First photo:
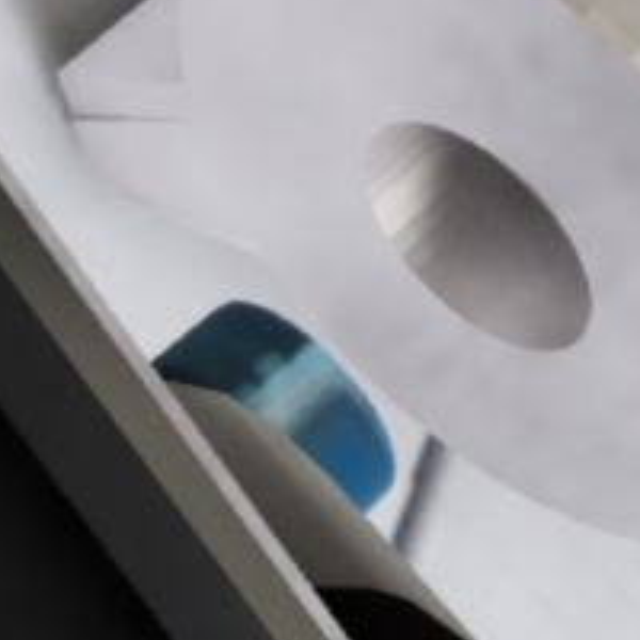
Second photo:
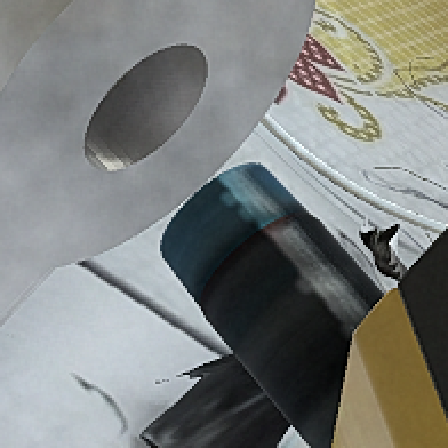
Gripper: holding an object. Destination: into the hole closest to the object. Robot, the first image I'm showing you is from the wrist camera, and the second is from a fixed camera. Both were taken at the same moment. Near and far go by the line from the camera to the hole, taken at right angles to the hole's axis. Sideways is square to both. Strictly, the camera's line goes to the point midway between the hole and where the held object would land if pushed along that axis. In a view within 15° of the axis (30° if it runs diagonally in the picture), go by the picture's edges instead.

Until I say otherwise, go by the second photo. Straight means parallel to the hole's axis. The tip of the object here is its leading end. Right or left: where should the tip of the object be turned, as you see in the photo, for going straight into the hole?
left
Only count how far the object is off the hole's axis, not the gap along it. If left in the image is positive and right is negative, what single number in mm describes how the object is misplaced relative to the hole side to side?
+2 mm
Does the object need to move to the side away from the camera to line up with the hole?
No
